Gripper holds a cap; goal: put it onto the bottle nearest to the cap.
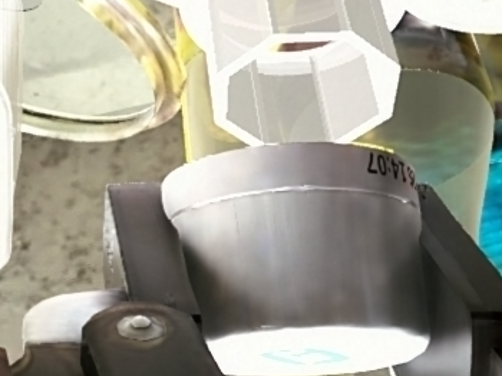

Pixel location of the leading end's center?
x=285, y=179
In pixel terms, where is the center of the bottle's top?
x=305, y=95
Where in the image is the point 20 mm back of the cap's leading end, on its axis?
x=303, y=341
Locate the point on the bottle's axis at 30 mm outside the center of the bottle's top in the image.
x=343, y=286
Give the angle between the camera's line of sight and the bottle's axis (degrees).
48.9 degrees
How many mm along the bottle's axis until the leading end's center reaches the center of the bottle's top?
14 mm
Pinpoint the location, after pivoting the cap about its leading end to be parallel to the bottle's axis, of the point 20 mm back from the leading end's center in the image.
x=309, y=317
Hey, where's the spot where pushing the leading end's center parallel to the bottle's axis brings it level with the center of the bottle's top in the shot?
x=271, y=99
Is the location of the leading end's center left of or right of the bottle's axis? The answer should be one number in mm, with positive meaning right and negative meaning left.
-4
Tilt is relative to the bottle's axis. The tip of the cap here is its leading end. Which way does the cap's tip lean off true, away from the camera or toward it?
Toward
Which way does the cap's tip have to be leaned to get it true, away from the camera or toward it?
Away
